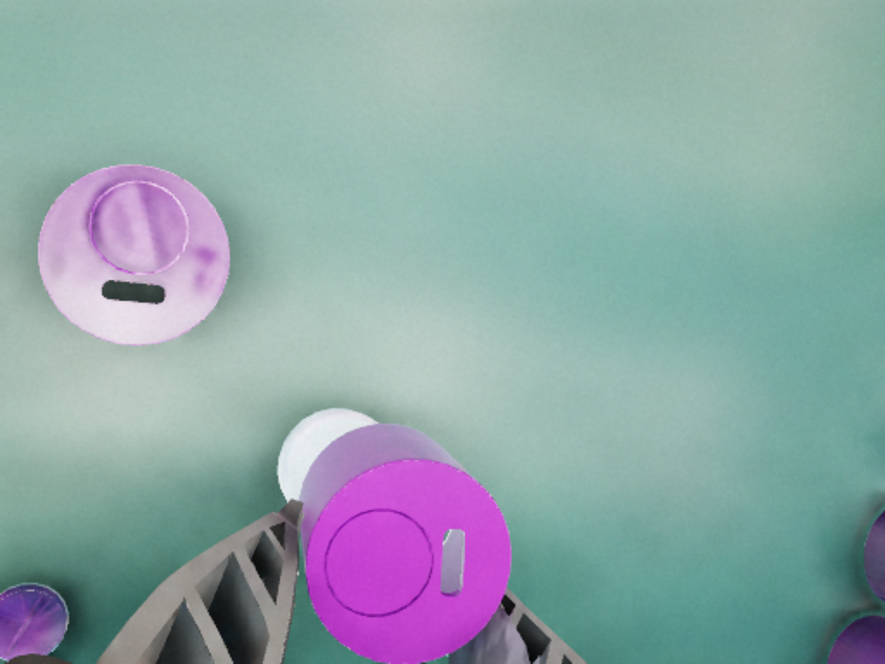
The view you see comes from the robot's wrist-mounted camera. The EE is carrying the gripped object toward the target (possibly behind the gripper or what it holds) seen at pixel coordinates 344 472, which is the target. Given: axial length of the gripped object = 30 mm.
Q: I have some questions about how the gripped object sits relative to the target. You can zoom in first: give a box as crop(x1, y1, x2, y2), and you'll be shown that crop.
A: crop(210, 364, 510, 664)
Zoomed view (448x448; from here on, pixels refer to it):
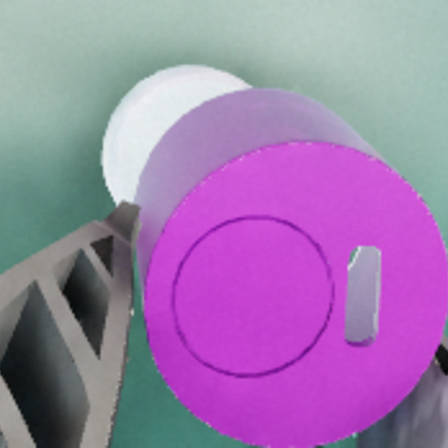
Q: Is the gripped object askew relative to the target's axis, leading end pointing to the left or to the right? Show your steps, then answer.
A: Leading end at (257, 210)
30 mm back along its center line: (300, 296)
If it were straight, that would be at (346, 282)
The difference has a component of 44.8 px to the left
At about 10.82 px/mm, that's 44.8 / 10.82 = 4.1 mm
Its back end leans asin(4.1 / 30) = 8° that way, so its leading end points to the right
=> right
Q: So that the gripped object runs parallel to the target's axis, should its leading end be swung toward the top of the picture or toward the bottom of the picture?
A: down
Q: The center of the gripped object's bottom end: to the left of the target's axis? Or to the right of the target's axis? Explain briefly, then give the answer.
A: Leading end at (257, 210), target at (201, 161)
Gap along the axis ≈ 23.0 mm
Pushed straight on, it lands at (210, 171)
Its miss has a component of 9.4 px to the right
Scale that way ≈ 7.69 px/mm
Offset = 9.4 / 7.69 = 1.2 mm
=> right
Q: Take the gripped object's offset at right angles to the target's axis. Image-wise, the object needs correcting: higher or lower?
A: Higher
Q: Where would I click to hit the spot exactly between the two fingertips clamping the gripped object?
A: (277, 199)
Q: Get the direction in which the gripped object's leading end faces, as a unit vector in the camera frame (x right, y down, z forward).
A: [-0.20, -0.05, 0.98]
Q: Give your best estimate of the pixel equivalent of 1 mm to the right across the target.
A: 7.7
